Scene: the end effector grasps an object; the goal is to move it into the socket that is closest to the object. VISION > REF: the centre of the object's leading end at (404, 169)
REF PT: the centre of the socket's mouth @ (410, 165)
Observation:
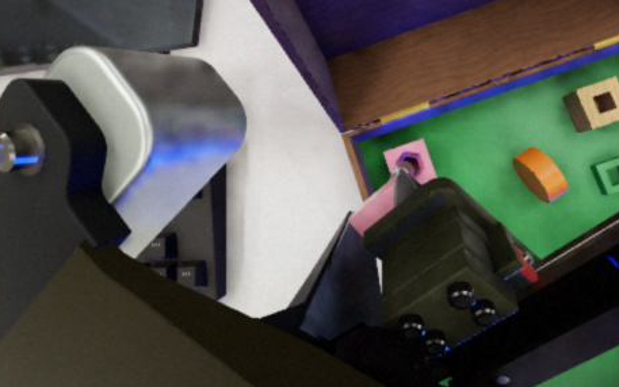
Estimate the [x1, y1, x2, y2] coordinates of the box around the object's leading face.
[395, 160, 414, 178]

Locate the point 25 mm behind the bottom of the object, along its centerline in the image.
(396, 183)

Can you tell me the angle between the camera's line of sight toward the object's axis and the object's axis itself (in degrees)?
20°

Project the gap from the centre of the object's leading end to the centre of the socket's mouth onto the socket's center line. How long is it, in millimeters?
Unclear from nearly end-on: roughly 0 to 20 mm. A look from the side would settle it.

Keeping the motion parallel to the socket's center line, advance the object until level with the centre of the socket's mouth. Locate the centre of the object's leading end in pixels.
(404, 169)

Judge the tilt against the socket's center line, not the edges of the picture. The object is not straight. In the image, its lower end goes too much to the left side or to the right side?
right

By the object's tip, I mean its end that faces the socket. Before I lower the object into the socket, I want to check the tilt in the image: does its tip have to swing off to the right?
No

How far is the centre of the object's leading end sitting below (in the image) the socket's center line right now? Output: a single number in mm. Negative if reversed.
2.8

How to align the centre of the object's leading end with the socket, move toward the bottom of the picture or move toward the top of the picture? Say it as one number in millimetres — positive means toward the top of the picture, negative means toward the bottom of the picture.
2.8

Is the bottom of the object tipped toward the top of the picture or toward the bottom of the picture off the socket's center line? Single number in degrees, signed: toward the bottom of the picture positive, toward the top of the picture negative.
-19

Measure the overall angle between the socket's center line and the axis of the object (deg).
22°
